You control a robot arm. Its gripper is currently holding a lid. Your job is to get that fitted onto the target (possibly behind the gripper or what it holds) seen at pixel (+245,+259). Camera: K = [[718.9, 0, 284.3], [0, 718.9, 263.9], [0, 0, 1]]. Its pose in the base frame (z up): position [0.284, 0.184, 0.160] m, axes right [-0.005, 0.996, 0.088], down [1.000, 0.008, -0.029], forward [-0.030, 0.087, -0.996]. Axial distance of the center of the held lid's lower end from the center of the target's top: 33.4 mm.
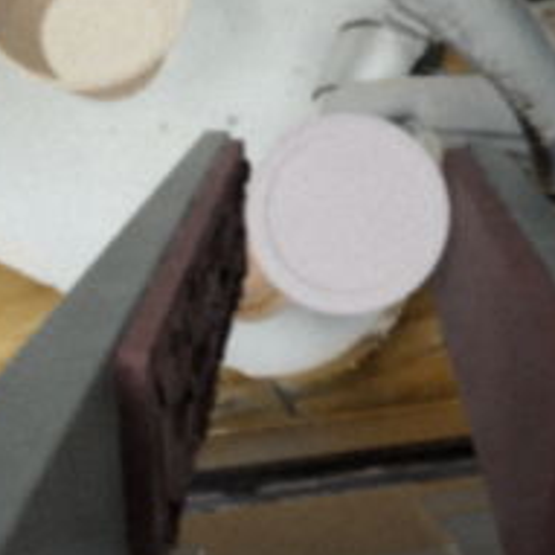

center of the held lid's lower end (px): (344,219)
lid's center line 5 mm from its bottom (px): (347,212)
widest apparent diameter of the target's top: 130 px
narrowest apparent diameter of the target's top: 126 px
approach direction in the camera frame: [-0.09, 0.03, 1.00]
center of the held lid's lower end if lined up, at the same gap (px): (254,249)
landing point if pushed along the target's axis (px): (310,237)

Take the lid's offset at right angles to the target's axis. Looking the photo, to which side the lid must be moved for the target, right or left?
Left

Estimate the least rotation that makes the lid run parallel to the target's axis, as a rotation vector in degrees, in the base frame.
[-7, 4, 0]

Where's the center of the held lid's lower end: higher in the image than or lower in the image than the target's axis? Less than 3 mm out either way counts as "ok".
higher

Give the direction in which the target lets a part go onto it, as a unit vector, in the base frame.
[0.00, 0.00, -1.00]
